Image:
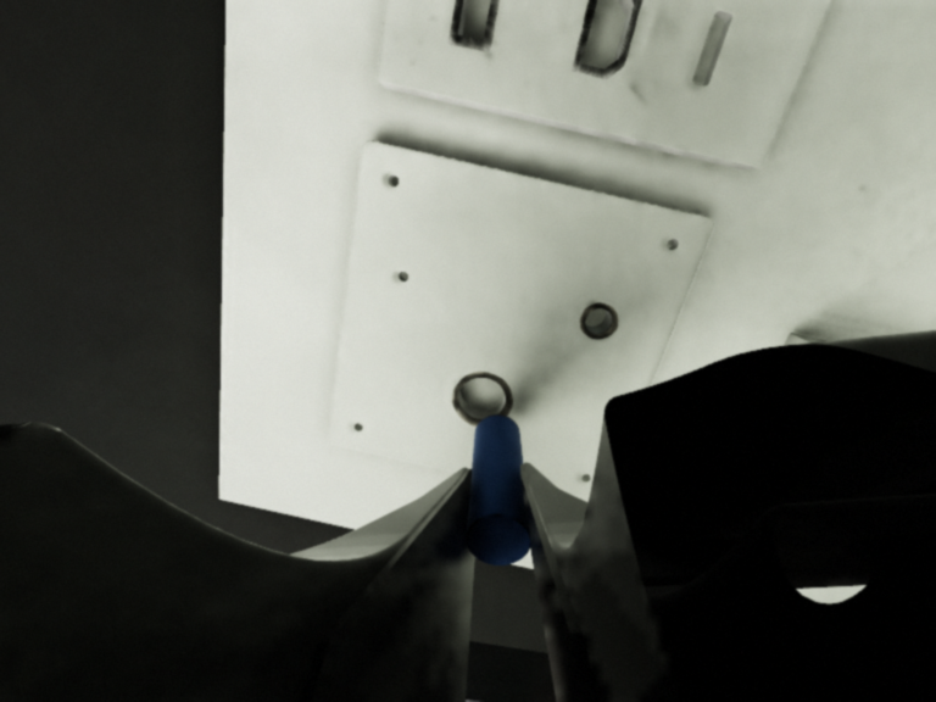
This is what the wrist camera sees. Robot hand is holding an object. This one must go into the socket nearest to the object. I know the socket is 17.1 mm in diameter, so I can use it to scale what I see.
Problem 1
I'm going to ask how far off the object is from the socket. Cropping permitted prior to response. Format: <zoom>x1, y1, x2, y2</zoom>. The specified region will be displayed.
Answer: <zoom>390, 320, 620, 550</zoom>
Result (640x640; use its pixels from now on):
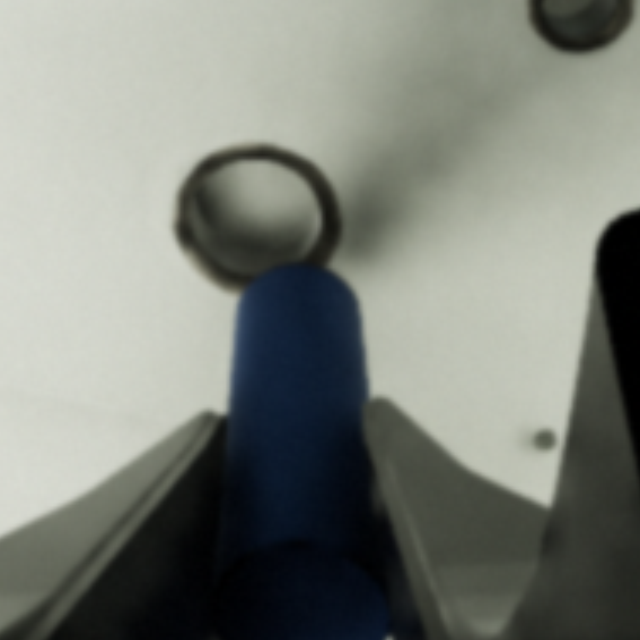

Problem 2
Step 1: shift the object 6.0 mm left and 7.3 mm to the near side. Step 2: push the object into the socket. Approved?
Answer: Yes. It's already straight, so go ahead.

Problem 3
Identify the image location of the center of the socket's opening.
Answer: (255, 220)

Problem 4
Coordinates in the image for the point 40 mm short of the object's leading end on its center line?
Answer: (301, 542)

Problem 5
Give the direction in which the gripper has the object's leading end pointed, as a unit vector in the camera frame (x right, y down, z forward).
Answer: [0.06, -0.34, 0.94]

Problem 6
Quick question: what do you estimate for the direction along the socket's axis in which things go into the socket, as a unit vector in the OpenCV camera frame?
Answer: [0.07, -0.33, 0.94]

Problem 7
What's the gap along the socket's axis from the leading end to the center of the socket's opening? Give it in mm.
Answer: 11.5 mm

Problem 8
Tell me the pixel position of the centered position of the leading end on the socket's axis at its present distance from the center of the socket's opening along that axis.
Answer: (252, 261)

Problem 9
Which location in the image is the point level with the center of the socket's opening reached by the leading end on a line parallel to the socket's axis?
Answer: (298, 272)

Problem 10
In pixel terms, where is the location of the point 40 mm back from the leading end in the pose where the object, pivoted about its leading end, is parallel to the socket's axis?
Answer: (296, 539)
